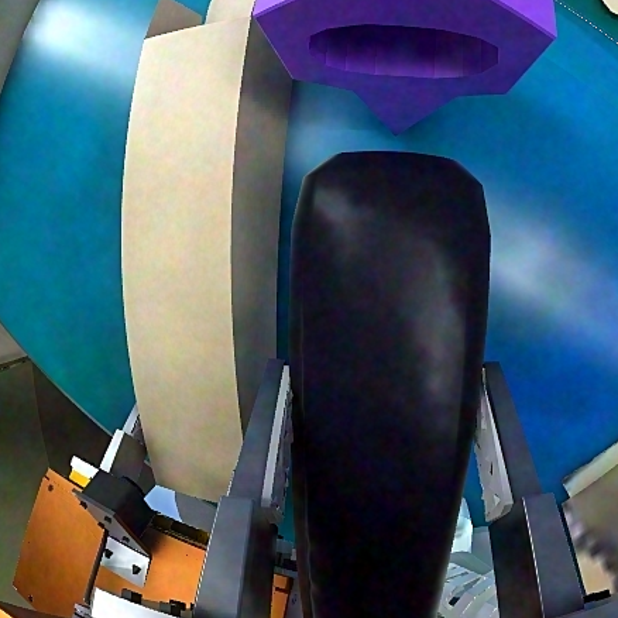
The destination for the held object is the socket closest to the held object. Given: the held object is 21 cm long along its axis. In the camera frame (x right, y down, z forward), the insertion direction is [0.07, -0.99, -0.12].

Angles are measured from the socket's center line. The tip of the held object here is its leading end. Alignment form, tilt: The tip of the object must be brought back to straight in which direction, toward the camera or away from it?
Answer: The tip must be brought back 6° toward the camera.

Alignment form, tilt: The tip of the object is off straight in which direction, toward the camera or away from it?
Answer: The tip is off straight by 6° away from the camera.

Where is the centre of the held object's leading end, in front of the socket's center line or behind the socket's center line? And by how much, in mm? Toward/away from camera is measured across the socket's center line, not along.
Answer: 0.0 mm

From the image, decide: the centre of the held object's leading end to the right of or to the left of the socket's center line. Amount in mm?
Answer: left, 0.3 mm

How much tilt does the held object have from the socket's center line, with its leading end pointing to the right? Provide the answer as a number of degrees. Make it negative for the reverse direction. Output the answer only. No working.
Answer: -1
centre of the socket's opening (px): (402, 54)
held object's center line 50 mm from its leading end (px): (384, 343)
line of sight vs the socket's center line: 63°
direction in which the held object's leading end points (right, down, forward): [0.06, -1.00, -0.01]
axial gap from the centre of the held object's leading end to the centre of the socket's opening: 31.3 mm
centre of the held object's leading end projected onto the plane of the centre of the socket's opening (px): (401, 54)
